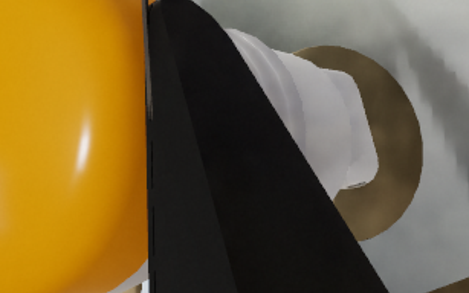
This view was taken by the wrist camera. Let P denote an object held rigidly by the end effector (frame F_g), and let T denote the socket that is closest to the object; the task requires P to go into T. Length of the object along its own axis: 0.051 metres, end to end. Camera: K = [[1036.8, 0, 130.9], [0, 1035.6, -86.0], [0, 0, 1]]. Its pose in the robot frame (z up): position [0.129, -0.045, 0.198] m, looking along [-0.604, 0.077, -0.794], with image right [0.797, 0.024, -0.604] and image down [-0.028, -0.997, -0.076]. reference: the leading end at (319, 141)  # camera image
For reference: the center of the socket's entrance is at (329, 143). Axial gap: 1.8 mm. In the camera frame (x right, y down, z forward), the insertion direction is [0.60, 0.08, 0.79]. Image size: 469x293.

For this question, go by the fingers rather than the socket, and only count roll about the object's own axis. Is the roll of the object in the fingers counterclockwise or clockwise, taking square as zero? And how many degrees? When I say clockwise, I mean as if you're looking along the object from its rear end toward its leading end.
11 degrees clockwise
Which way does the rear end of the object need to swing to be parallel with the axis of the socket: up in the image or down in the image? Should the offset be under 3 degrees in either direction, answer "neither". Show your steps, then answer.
Leading end at (319, 141)
30 mm back along its center line: (144, 129)
If it were straight, that would be at (160, 175)
The difference has a component of 47.8 px up in the image
At about 11.71 px/mm, that's 47.8 / 11.71 = 4.1 mm
Its rear end leans asin(4.1 / 30) = 8° that way, so its leading end points down in the image
Answer: Down
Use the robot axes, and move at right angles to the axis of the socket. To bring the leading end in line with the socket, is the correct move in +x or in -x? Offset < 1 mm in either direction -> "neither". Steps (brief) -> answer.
Move down in the image ≈ 0.4 mm, along [0.29, -0.96, 0.00]
Move away from the camera ≈ -0.2 mm, along [-0.96, -0.29, 0.00]
x: 0.4 × 0.29 + -0.2 × -0.96 = 0.3 mm
Answer: neither
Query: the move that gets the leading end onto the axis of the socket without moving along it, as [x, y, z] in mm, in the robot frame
[0.3, -0.4, 0.0]
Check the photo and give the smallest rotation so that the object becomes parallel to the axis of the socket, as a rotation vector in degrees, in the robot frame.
[7, 4, 0]
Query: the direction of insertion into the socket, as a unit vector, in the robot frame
[0.00, 0.00, -1.00]
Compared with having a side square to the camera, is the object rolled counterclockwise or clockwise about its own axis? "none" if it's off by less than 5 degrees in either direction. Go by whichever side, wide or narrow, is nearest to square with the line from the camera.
Counterclockwise
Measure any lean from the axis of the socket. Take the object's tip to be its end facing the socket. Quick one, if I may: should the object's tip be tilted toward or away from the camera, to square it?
Away
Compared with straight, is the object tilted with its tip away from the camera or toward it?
It's tilted with its tip toward the camera.
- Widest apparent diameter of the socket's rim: 202 px
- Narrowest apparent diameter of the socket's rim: 174 px
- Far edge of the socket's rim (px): (247, 160)
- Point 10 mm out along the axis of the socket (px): (285, 152)
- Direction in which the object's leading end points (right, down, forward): [0.65, 0.19, 0.74]
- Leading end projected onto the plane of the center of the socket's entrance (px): (326, 139)
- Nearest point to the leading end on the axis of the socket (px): (322, 144)
